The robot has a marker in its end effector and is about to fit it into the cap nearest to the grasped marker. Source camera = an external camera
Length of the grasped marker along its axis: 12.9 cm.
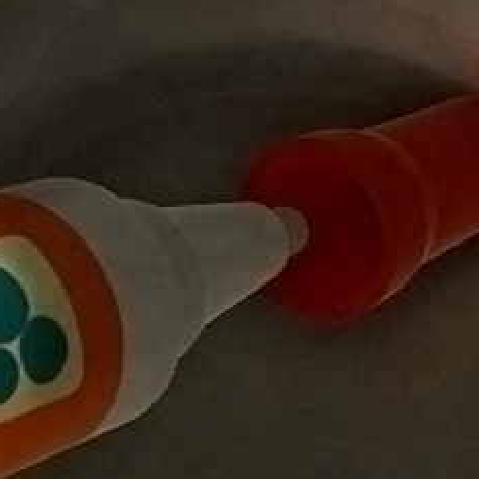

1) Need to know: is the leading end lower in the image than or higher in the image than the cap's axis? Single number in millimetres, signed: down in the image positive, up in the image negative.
-0.9
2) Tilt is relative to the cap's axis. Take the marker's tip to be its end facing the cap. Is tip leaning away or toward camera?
away
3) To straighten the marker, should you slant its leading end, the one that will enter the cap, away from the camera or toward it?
toward
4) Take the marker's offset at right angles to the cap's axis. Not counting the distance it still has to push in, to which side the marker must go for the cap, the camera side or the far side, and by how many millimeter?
To the far side, 1.8 mm.
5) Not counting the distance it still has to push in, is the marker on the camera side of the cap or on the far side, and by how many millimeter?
On the camera side, 1.8 mm.
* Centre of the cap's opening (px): [314, 231]
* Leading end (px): [293, 227]
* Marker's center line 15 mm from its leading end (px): [172, 270]
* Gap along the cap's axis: 4.4 mm
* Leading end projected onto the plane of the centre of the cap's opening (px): [325, 213]
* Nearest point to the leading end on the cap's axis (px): [282, 246]
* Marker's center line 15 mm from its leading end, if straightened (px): [171, 282]
